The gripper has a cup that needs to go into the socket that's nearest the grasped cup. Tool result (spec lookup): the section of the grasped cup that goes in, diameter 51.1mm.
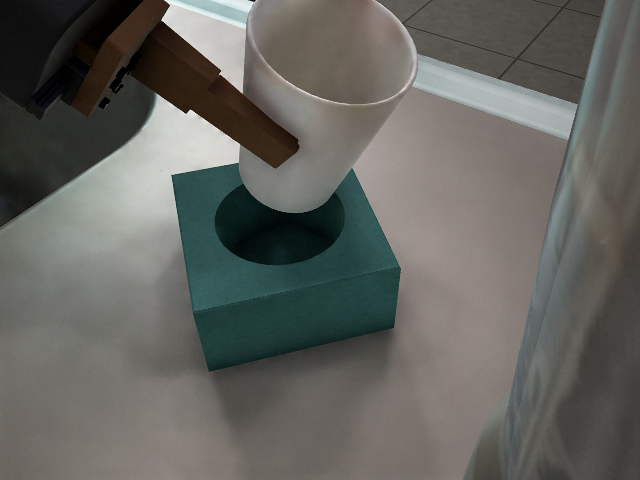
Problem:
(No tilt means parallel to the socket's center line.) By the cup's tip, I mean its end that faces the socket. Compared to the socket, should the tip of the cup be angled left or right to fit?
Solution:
Right.
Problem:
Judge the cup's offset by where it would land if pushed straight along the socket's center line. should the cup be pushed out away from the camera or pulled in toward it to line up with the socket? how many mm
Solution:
pulled in toward the camera, 18 mm
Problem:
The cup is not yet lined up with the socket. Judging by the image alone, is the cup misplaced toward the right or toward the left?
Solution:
Toward the right
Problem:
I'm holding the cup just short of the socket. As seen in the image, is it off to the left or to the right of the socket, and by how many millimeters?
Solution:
To the right, 5 mm
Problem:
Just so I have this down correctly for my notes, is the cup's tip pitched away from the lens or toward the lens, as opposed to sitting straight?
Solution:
Away
